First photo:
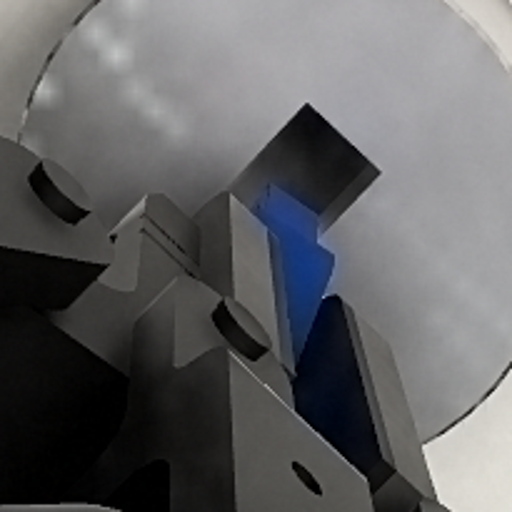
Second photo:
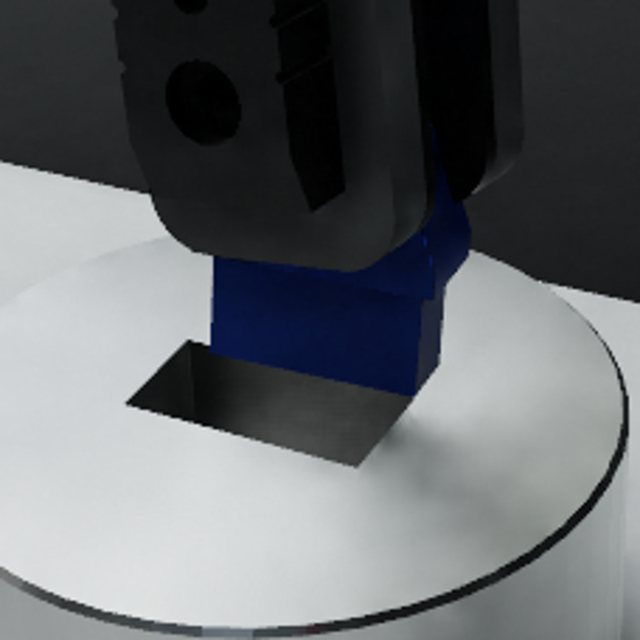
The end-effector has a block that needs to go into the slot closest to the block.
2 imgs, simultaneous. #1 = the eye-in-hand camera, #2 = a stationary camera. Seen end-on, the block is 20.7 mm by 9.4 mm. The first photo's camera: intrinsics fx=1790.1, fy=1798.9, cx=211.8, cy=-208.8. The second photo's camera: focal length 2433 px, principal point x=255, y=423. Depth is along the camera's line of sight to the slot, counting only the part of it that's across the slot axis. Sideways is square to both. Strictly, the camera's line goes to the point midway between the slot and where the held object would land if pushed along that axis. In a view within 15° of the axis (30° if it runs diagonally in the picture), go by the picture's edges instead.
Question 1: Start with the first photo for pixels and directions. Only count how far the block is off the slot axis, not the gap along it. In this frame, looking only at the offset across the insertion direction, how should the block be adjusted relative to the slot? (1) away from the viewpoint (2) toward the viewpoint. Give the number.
2
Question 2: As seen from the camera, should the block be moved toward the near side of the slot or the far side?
near
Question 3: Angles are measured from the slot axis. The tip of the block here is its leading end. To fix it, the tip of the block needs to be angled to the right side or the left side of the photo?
It needs to be angled to the right side.
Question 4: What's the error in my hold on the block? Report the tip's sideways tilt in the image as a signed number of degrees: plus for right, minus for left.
-7°
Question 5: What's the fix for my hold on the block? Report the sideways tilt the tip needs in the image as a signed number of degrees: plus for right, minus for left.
7°
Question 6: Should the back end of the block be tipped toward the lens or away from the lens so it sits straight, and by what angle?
Toward the lens, 4°
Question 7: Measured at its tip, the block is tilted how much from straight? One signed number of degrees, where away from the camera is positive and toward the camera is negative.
-4°
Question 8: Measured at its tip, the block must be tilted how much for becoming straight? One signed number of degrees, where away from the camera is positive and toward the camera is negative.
+4°
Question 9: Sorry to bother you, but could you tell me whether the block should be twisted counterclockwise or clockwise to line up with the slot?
Clockwise
